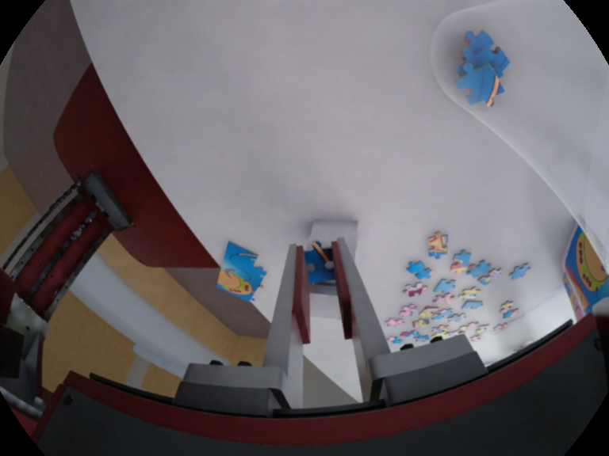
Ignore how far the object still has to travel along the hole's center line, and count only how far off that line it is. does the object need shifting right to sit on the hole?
yes
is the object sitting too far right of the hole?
no
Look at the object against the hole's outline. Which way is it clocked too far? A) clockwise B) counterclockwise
B
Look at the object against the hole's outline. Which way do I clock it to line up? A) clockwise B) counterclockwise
A
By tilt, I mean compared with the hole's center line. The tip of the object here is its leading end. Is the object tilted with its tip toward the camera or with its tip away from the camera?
It's tilted 14° with its tip toward the camera.
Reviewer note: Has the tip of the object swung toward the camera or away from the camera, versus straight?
The tip has swung 14° toward the camera.
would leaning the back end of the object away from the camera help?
no
